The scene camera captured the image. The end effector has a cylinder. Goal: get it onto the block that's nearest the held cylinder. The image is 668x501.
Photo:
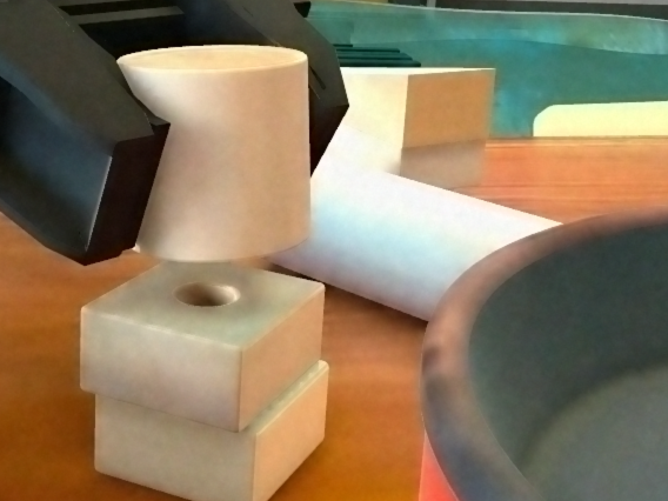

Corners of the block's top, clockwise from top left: x=77, y=307, x=179, y=249, x=328, y=282, x=243, y=348
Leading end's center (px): x=219, y=236
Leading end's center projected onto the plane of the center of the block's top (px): x=216, y=298
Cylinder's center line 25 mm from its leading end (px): x=213, y=83
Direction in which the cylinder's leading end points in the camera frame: [0.01, 0.98, 0.21]
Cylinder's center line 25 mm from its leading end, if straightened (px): x=225, y=85

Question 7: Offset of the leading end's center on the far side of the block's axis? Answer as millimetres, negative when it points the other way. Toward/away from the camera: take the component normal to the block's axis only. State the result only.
-1.5

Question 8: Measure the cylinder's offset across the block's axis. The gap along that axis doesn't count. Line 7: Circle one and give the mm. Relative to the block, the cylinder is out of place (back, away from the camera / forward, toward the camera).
Forward, toward the camera, 1.5 mm
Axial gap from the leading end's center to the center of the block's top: 10.8 mm

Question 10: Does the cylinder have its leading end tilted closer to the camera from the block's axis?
Yes

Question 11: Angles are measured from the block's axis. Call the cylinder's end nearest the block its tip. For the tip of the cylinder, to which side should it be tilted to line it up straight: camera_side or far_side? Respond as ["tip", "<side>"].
["tip", "far_side"]
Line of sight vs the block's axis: 68 deg
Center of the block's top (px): x=208, y=294
